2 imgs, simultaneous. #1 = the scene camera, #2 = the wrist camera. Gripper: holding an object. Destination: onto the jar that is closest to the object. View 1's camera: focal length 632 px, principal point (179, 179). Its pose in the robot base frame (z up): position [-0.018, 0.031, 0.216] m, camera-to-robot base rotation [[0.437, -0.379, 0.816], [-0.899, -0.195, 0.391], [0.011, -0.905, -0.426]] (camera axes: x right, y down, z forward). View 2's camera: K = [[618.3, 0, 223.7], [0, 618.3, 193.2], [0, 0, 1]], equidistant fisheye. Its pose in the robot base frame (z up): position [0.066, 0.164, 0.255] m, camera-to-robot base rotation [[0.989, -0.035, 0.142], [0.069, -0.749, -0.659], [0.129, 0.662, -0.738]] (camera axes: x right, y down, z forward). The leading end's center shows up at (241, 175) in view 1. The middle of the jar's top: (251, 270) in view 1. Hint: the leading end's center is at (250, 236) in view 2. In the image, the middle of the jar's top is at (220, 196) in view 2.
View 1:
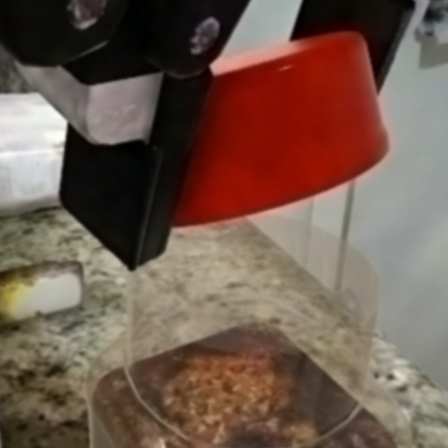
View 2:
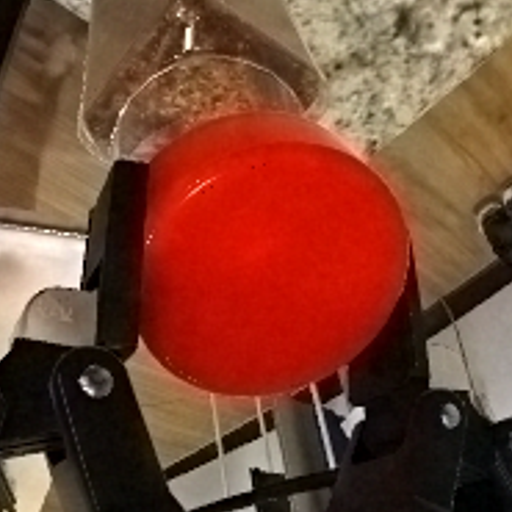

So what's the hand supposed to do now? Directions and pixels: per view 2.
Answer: Swing the object's tail end 9 deg left and 18 deg away from the camera, pivoting on its leading end. Shift the object 4.8 mm left and 3.6 mm away from the camera. Then push it straight on.
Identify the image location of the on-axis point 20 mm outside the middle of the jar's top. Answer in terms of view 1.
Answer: (257, 181)
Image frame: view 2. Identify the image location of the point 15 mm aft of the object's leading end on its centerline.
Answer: (270, 269)
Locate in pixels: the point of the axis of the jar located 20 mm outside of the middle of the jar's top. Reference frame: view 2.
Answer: (232, 256)
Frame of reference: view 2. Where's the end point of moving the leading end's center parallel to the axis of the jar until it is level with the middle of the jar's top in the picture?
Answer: (238, 181)
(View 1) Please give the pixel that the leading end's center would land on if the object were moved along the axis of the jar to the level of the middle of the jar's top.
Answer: (236, 255)
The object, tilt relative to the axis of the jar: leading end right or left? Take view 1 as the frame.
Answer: Right
